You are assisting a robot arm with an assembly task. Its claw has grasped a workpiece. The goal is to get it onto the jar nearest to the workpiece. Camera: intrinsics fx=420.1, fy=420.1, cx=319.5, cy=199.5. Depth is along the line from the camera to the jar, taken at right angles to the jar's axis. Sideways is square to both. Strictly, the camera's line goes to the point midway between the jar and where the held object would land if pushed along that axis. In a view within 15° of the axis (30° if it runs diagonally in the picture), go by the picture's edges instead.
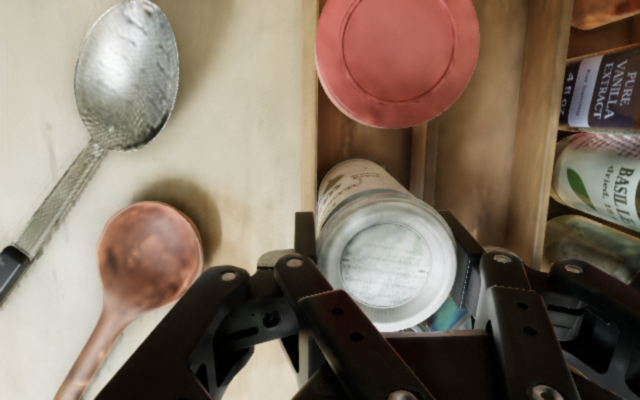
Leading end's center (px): [384, 262]
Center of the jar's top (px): [379, 250]
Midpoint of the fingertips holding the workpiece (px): [369, 230]
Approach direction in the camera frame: [0.01, -0.20, 0.98]
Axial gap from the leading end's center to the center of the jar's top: 19 mm
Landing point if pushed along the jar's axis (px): [377, 246]

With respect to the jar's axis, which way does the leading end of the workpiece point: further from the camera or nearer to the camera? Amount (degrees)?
4° nearer

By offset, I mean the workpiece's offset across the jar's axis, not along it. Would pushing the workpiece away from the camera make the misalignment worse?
No

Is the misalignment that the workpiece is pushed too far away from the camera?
No
